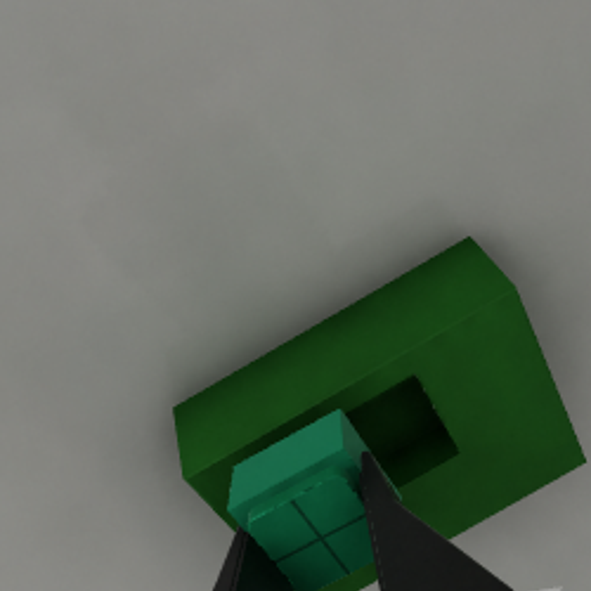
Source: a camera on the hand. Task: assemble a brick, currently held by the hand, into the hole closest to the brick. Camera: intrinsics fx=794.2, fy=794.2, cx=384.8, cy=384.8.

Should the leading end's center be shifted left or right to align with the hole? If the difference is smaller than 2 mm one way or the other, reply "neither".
right

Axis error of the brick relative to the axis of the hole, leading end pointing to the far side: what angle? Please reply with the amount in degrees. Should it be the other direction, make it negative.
12

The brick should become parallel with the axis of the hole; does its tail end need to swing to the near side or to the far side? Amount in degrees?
far side, 12 deg

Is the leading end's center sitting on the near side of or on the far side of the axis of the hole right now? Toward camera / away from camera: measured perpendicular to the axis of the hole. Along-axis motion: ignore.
near side

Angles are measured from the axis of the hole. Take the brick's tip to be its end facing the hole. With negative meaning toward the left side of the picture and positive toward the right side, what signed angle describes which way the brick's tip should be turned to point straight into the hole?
-9°

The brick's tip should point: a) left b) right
a

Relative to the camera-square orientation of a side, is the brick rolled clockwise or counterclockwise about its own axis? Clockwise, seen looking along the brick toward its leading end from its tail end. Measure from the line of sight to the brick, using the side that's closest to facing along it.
counterclockwise

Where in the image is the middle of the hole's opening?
[384, 446]

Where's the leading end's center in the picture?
[319, 481]

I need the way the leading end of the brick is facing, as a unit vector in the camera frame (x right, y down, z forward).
[-0.09, -0.45, 0.89]

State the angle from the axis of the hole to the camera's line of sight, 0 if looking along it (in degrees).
43 deg

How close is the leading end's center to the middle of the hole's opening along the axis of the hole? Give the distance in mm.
11.1 mm

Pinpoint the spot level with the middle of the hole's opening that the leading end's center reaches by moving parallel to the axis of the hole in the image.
[309, 454]

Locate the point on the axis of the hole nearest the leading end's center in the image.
[396, 471]
